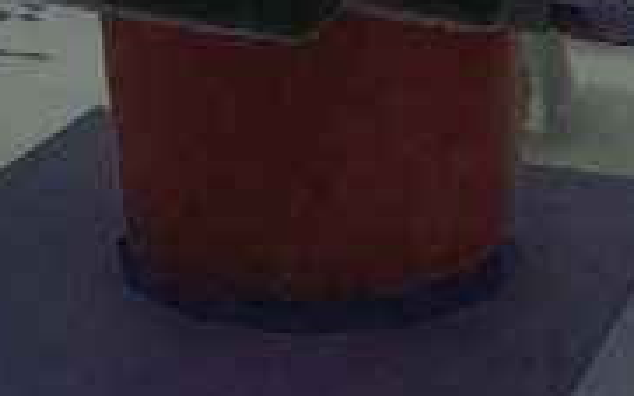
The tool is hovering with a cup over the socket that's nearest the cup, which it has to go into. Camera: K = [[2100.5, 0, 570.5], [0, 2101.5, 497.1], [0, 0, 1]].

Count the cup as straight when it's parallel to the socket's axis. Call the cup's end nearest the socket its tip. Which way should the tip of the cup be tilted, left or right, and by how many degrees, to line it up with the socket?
Left, 2 degrees

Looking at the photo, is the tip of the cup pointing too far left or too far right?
It's pointing too far right.

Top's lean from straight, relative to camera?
2° toward the camera.

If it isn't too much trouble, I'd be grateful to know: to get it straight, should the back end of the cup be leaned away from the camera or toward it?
Away

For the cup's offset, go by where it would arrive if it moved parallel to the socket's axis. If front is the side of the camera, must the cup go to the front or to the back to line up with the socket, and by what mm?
To the front, 1.9 mm.

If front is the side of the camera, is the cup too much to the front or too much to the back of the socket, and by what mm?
Too much to the back, 1.9 mm.

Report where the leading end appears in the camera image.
(322, 212)

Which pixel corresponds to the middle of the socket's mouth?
(321, 249)

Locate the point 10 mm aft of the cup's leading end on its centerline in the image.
(317, 129)

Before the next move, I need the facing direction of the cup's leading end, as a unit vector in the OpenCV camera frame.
[-0.01, 0.85, 0.53]

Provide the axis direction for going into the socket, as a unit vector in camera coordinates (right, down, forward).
[-0.04, 0.87, 0.49]

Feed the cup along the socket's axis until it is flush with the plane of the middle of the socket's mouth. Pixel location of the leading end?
(322, 243)

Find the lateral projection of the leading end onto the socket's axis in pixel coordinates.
(320, 219)
